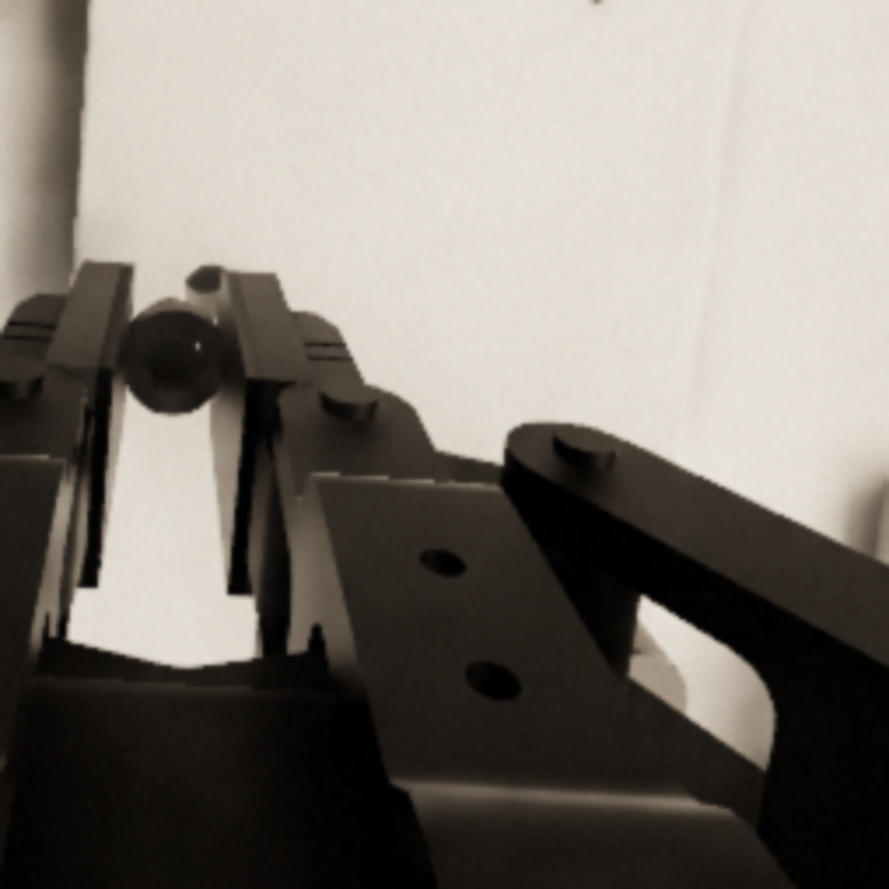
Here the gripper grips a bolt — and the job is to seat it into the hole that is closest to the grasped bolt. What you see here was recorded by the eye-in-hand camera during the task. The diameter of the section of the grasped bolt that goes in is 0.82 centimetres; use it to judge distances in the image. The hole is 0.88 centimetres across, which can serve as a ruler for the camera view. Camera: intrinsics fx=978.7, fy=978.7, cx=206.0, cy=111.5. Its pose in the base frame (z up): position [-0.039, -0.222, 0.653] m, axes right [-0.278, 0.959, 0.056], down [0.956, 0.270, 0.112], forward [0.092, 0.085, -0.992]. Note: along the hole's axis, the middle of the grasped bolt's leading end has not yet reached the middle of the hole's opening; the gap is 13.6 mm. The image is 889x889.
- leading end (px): [169, 325]
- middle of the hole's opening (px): [210, 291]
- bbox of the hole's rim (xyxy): [183, 265, 237, 318]
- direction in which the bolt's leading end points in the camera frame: [-0.06, 0.06, 1.00]
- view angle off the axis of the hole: 17°
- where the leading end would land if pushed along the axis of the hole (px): [167, 298]
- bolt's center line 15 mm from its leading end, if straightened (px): [171, 362]
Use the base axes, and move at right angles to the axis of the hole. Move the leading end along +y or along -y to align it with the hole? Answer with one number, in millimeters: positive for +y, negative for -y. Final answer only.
6.5
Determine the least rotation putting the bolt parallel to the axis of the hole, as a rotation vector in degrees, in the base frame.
[-3, 10, 0]
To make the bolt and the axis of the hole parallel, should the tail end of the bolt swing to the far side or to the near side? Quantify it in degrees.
10° to the far side
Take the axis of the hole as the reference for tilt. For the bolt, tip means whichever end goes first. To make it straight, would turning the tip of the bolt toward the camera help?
Yes
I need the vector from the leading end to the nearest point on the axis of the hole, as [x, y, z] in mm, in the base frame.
[-2.8, 6.5, 0.0]
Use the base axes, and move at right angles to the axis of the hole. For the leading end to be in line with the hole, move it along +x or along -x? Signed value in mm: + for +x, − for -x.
-2.8
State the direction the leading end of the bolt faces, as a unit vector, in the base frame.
[0.17, 0.04, -0.99]
